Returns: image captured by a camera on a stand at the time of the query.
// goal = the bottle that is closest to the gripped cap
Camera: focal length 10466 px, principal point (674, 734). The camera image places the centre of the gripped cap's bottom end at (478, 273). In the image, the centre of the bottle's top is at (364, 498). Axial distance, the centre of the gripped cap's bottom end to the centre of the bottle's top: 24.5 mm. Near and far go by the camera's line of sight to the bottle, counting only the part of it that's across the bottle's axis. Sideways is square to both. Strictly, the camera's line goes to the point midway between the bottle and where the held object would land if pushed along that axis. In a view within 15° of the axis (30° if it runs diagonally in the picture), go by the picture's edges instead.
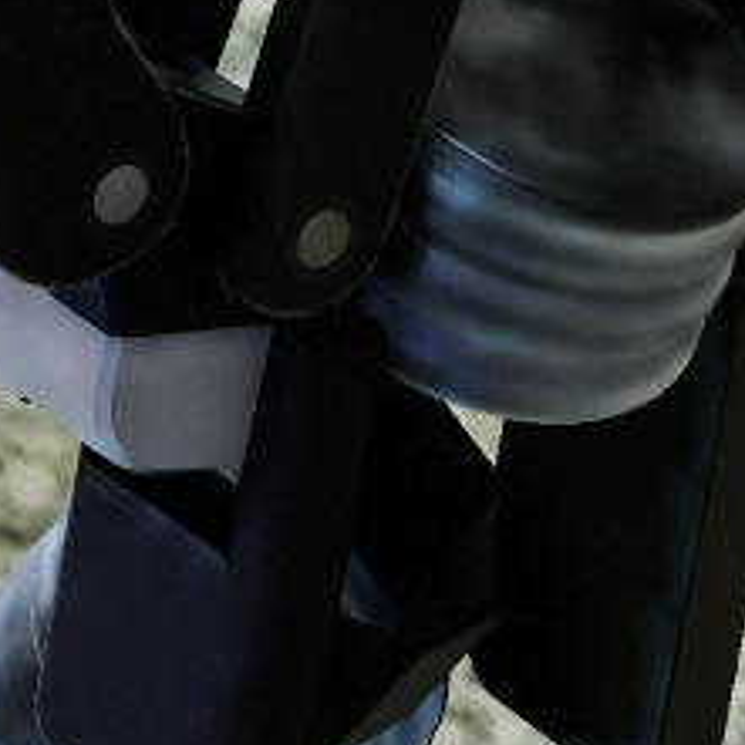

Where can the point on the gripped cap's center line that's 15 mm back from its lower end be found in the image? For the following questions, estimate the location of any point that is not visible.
(557, 100)
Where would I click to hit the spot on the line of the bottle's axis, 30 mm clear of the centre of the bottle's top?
(577, 260)
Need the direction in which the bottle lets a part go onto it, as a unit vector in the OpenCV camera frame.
[-0.48, 0.50, 0.72]
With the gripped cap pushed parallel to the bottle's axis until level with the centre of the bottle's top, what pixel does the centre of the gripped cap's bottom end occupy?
(306, 467)
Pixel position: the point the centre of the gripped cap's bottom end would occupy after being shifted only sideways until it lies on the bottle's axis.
(537, 305)
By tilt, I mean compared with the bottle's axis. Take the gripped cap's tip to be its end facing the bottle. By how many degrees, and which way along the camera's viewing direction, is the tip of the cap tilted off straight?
8° toward the camera
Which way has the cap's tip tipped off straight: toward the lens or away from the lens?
Toward the lens, by 8°.
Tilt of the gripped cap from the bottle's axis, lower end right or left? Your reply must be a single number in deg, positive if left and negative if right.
-14
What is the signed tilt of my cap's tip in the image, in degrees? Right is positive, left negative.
14°
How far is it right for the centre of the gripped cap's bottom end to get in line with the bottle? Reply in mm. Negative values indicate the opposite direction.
+4
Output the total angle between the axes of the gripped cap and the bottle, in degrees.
16 degrees
